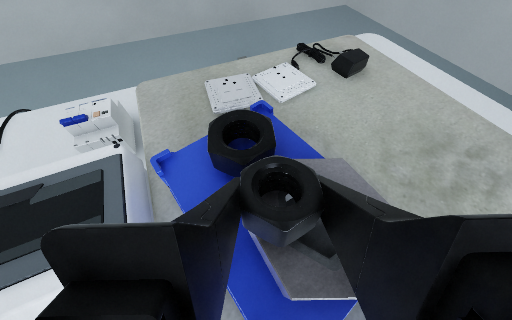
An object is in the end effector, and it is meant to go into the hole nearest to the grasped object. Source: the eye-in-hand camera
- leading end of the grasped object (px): (276,209)
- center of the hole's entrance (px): (322,214)
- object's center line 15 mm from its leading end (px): (278,196)
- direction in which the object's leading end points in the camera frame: [0.02, 0.67, 0.74]
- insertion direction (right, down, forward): [-0.01, 0.55, 0.84]
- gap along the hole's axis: 4 mm
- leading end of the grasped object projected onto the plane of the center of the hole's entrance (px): (276,211)
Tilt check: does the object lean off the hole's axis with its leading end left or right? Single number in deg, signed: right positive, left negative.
1
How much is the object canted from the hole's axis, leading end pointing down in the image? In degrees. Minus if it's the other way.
9
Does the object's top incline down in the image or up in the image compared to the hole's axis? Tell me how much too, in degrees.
up, 9 degrees
